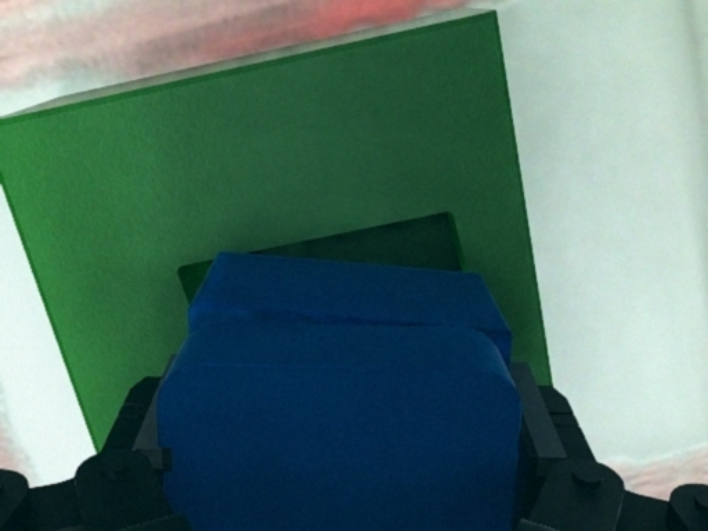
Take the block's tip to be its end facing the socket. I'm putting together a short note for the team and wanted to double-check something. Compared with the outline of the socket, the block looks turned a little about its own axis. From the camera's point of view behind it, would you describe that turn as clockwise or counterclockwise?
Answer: Clockwise
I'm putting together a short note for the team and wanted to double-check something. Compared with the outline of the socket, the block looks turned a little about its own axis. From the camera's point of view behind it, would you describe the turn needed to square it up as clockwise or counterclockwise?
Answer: Counterclockwise
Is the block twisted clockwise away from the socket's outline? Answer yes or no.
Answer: Yes
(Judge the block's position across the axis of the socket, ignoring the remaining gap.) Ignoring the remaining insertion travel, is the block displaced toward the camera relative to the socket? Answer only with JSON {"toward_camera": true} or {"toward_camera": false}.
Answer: {"toward_camera": false}
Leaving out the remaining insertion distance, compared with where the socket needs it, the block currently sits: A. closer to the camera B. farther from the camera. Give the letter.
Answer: B
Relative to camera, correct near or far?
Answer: Near
